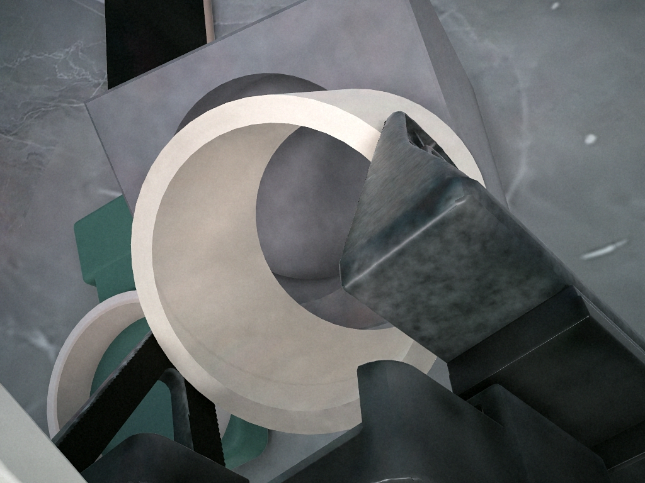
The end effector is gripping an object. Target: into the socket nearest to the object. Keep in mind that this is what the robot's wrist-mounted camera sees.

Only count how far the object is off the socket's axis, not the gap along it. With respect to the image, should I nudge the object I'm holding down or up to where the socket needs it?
up
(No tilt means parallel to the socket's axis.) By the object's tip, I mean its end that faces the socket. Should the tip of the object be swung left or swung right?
It should be swung left.
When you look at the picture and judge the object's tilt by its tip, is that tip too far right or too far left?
The tip is too far right.
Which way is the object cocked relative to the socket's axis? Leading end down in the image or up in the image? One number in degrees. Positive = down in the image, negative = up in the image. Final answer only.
1
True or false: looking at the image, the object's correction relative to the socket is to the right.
False
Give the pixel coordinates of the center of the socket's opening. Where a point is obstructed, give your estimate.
[271, 193]
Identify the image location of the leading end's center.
[357, 223]
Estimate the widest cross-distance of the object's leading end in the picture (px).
264 px
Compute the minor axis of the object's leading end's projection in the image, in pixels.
246 px
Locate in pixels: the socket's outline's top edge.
[269, 72]
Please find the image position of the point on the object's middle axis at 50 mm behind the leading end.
[293, 263]
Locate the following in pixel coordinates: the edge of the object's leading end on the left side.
[238, 214]
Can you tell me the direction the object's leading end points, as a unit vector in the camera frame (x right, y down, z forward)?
[0.35, -0.22, 0.91]
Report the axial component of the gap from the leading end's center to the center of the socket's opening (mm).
28.9 mm
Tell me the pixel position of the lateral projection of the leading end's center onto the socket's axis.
[240, 209]
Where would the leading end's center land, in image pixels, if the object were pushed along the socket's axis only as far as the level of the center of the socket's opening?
[376, 205]
